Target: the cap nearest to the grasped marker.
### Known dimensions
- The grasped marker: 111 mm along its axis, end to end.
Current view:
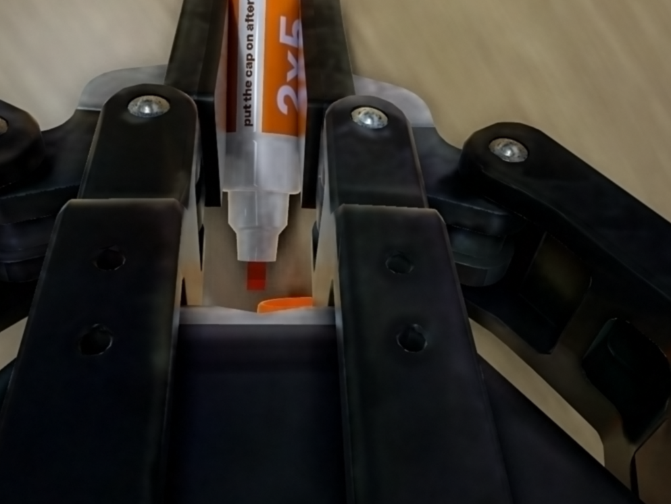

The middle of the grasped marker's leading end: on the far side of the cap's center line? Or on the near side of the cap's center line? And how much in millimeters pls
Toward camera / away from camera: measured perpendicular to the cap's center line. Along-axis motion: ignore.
2 mm to the far side

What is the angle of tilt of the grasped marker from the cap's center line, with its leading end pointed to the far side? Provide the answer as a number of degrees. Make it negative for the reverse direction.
0

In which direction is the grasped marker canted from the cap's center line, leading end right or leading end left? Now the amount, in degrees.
3 deg left

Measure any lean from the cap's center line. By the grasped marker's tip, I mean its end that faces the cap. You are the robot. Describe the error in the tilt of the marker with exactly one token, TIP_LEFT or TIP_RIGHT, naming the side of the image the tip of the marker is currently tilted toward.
TIP_LEFT

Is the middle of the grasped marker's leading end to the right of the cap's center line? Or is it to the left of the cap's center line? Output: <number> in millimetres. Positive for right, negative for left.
-8

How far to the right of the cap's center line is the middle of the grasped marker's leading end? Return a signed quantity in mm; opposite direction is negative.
-8
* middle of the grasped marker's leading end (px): (255, 290)
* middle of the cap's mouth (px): (296, 302)
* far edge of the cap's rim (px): (295, 298)
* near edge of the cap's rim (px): (298, 306)
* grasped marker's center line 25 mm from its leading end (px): (259, 161)
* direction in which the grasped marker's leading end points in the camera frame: [-0.04, 1.00, 0.02]
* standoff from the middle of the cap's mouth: 2 mm
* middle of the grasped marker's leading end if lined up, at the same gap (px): (296, 290)
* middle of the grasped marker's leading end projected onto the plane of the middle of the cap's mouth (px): (256, 302)
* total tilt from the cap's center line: 3 deg
